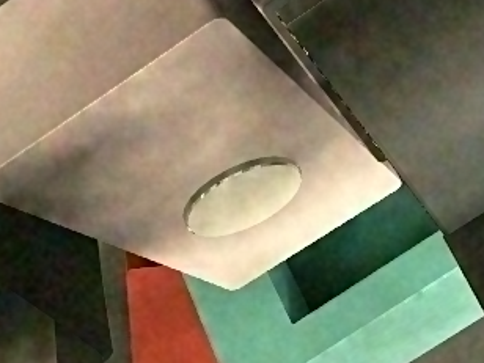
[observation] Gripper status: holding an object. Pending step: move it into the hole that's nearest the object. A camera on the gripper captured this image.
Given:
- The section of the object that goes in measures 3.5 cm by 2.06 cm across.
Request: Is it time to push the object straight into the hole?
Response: No. Shift the object 2 mm to the right and 2 mm toward the bottom of the picture. Then push it straight in.
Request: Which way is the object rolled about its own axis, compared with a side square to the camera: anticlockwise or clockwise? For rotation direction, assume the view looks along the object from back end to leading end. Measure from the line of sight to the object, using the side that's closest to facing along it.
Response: Clockwise
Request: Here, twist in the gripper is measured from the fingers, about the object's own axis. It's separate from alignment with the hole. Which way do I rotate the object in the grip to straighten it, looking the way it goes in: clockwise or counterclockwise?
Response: counterclockwise
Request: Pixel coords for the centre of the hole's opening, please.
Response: (343, 226)
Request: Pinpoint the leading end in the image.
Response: (292, 188)
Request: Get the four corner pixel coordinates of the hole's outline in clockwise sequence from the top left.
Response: (246, 228), (391, 132), (450, 222), (292, 324)
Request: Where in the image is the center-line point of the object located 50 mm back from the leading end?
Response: (146, 89)
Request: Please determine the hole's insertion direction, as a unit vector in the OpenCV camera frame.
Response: [0.44, 0.45, 0.77]
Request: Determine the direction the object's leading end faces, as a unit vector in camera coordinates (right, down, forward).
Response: [0.45, 0.44, 0.78]
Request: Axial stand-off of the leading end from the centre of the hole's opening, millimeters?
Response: 22 mm
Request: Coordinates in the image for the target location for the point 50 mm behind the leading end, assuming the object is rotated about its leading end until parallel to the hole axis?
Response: (148, 84)
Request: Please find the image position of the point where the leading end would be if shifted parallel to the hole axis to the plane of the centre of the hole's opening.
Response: (334, 219)
